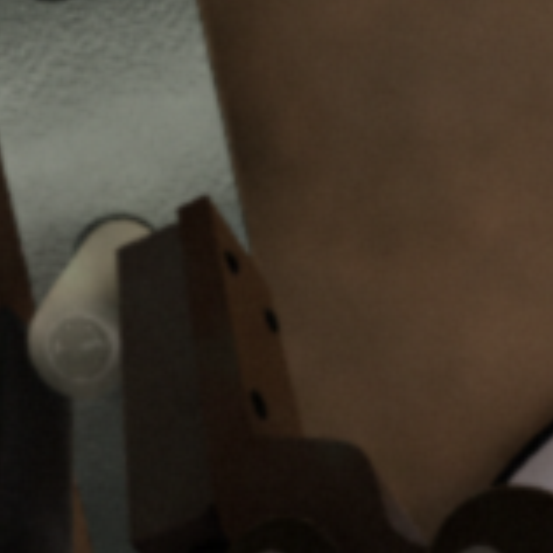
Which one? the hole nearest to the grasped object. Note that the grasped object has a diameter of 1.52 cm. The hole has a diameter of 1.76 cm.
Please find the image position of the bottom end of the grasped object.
[123, 263]
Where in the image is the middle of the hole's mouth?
[119, 261]
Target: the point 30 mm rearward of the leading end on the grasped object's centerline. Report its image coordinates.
[91, 324]
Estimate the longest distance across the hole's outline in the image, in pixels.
98 px
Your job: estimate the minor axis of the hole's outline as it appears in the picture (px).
94 px
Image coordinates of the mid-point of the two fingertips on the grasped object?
[93, 318]
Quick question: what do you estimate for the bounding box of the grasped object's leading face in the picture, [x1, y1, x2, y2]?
[80, 219, 167, 306]
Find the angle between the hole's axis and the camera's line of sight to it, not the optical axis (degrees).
21 deg
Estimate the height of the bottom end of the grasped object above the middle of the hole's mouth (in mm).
9 mm
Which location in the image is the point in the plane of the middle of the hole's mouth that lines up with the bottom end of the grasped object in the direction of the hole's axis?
[127, 245]
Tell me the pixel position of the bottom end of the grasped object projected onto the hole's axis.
[115, 279]
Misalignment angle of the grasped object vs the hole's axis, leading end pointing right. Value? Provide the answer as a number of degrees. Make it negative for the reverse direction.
+5
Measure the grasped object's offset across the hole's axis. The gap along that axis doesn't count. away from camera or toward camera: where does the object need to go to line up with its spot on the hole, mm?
away from camera, 3 mm
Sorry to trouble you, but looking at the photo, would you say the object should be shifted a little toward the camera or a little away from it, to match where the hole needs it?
away
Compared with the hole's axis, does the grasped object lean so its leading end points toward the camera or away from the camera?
Away
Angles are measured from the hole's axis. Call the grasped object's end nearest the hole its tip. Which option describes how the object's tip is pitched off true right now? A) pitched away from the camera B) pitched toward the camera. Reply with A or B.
A
